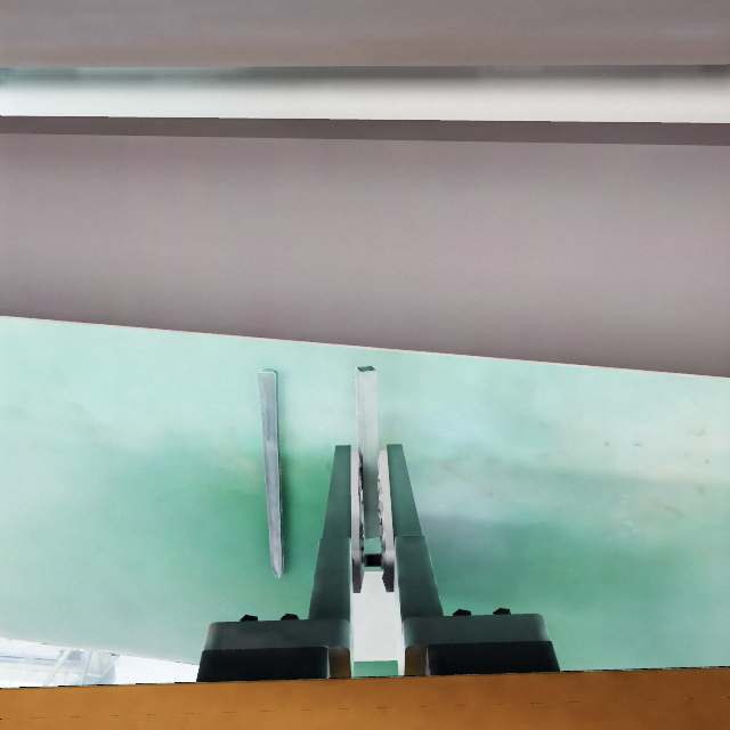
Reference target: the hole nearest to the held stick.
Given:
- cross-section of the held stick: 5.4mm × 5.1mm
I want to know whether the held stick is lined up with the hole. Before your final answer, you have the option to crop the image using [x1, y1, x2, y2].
[290, 410, 460, 580]
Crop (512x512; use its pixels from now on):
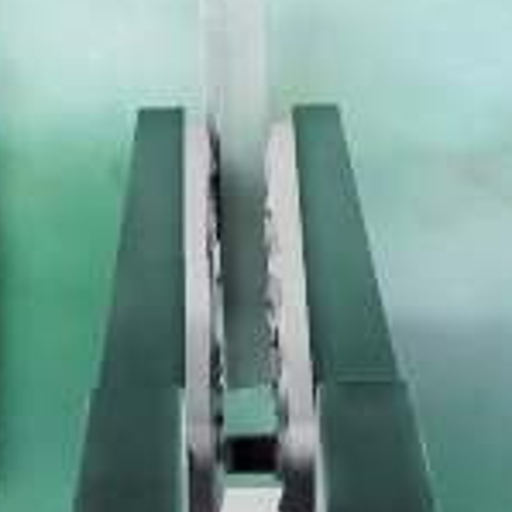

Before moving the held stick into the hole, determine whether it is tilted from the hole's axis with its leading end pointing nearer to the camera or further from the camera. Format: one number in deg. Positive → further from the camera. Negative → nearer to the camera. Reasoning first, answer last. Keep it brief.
If it were straight, the held stick would be seen about 61° from end-on
It's seen about 59° from end-on
Its tail end leans 61 - 59 = 2° nearer to the camera, so its leading end points further from the camera
So: 2

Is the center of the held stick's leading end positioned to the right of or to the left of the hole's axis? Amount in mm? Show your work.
Leading end at (241, 375), hole at (259, 453)
Gap along the axis ≈ 8.9 mm
Pushed straight in, it lands at (243, 455)
Its miss has a component of 15.7 px to the left
Scale that way ≈ 9.95 px/mm
Offset = 15.7 / 9.95 = 1.6 mm
So: left, 1.6 mm
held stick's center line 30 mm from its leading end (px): (235, 97)
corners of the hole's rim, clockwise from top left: (231, 438), (287, 437), (288, 469), (230, 470)
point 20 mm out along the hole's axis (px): (255, 271)
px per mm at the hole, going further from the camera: 5.3
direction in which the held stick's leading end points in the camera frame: [0.02, 0.95, 0.30]
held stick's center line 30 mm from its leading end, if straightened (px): (234, 91)
